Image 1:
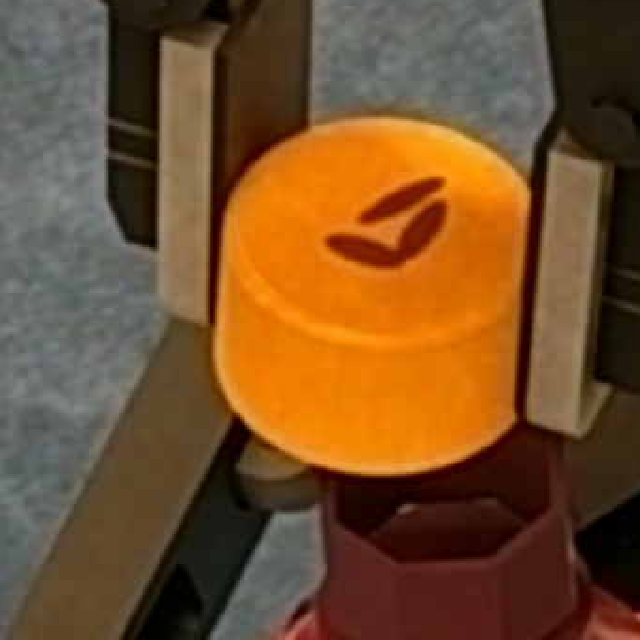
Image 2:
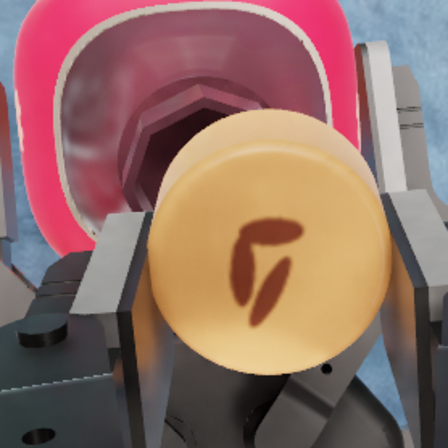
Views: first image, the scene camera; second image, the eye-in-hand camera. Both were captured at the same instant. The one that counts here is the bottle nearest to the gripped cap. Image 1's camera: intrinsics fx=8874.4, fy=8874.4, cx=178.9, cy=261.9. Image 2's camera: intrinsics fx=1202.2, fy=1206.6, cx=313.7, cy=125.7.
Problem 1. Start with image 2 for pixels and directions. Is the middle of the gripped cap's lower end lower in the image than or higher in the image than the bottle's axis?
lower
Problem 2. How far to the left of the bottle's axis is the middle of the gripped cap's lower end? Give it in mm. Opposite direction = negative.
-7.1
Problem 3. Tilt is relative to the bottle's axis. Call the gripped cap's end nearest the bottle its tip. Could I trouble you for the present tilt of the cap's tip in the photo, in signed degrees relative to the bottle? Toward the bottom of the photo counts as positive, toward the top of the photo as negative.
-3°
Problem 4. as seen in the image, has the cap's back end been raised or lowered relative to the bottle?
it's been lowered.
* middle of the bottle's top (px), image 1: (442, 481)
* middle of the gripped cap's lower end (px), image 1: (376, 359)
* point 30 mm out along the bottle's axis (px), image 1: (419, 259)
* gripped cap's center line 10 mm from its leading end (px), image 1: (380, 284)
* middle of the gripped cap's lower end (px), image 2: (269, 219)
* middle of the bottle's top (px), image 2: (210, 184)
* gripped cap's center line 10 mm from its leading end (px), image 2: (269, 242)
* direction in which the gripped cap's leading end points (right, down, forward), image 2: [-0.04, -0.22, 0.98]
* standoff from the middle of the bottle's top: 11.6 mm
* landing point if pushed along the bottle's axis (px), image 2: (260, 199)
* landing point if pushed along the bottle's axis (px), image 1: (385, 443)
